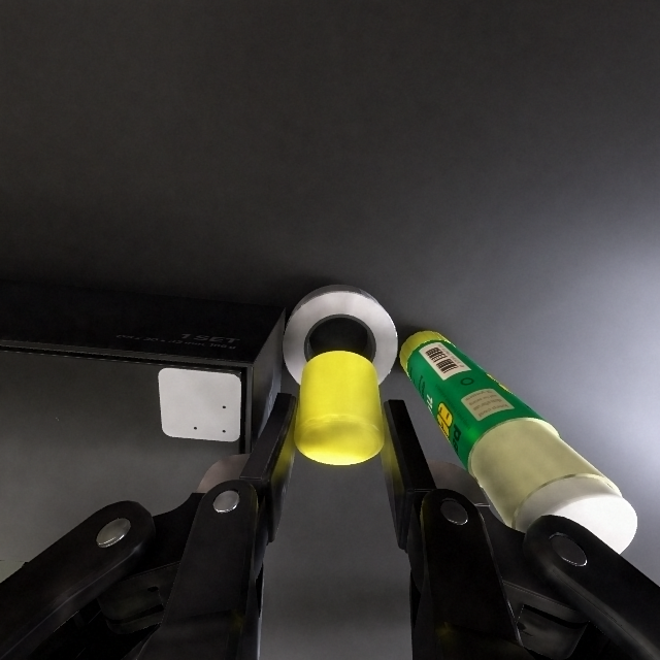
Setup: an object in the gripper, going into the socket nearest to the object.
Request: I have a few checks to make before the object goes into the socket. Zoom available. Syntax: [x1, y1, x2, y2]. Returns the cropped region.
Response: [230, 280, 430, 480]
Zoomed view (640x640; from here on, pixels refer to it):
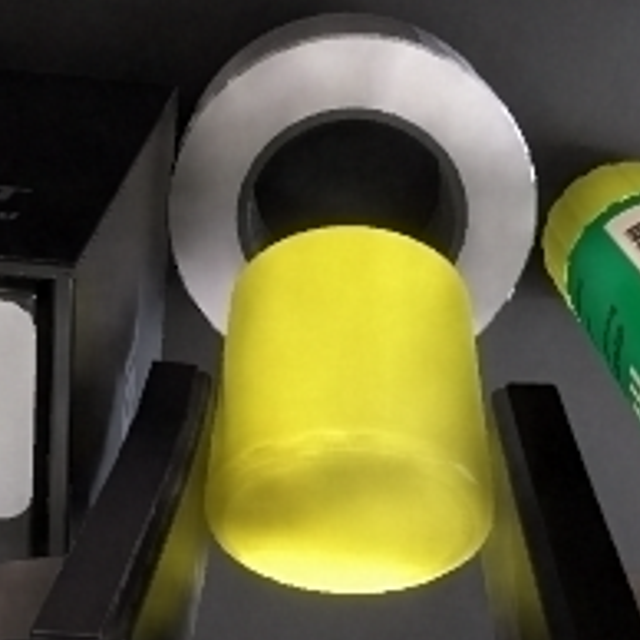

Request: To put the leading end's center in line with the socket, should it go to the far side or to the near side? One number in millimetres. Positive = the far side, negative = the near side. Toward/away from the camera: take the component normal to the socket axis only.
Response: -0.6

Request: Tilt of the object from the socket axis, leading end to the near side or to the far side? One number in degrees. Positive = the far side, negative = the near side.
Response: -21

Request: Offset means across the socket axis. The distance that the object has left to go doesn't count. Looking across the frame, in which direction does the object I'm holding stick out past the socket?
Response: To the left.

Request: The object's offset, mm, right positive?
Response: -2.0 mm

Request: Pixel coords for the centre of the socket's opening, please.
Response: (352, 220)

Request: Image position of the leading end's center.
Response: (349, 313)

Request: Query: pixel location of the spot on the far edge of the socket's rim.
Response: (363, 314)

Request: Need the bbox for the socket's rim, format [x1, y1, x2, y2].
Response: [248, 119, 456, 314]

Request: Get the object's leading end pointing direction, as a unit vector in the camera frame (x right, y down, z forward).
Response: [0.03, -0.63, 0.78]
